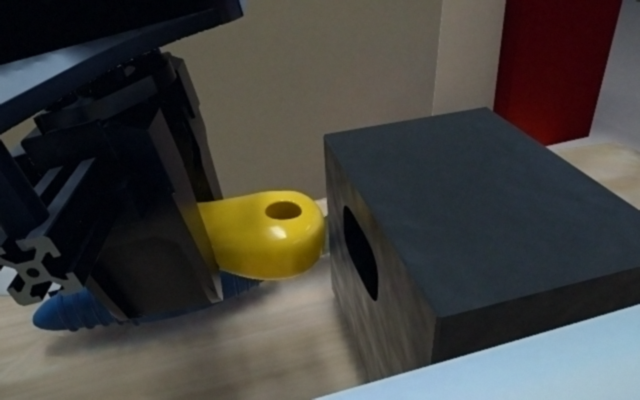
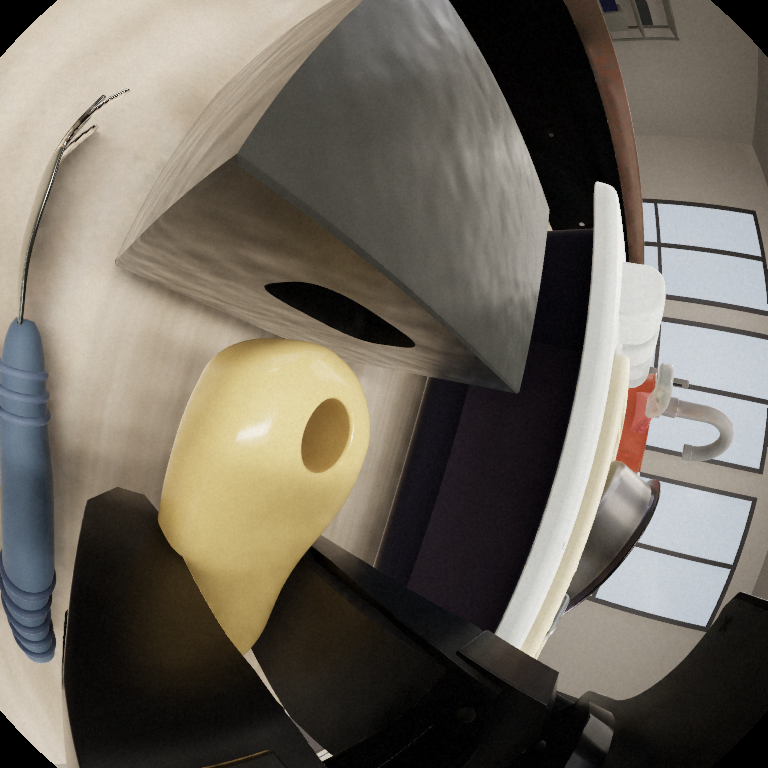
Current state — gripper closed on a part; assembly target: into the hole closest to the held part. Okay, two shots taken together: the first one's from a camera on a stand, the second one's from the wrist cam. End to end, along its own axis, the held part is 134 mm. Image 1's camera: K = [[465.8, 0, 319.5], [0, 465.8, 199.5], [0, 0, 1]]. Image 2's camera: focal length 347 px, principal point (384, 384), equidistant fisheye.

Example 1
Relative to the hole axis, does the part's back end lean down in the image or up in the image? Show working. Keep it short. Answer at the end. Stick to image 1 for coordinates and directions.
Leading end at (325, 230)
20 mm back along its center line: (252, 233)
If it were straight, that would be at (253, 245)
The difference has a component of 11.5 px up in the image
At about 3.68 px/mm, that's 11.5 / 3.68 = 3.1 mm
Its back end leans asin(3.1 / 20) = 9° that way, so its leading end points down in the image
=> Up
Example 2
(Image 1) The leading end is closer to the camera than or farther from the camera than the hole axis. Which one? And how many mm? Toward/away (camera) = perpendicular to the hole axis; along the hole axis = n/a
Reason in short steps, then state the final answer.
Image 1: leading end at (325, 230), hole at (359, 251)
Image 2: leading end at (314, 348), hole at (344, 318)
Let g be the gap along the axis, d the offset away from image 1's camera, and s the offset downward in image 1
s ≈ -7.6 mm
In image 1 it looks 7.9 mm out along the axis: 0.97 g + 0.24 d + 0.01 s = 7.9
In image 2 it looks -2.8 mm across the axis (right is positive): -1.0 d - 0.05 s = -2.8
Solving: g = 7.4 mm, d = 3.2 mm
=> 3.2 mm farther
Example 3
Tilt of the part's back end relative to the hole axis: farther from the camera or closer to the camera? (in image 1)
Farther
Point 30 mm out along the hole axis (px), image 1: (250, 275)
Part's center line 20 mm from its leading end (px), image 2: (263, 481)
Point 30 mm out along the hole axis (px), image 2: (294, 488)
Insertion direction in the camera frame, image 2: [0.28, -0.96, 0.09]
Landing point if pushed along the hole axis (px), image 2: (330, 301)
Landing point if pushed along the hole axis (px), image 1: (350, 224)
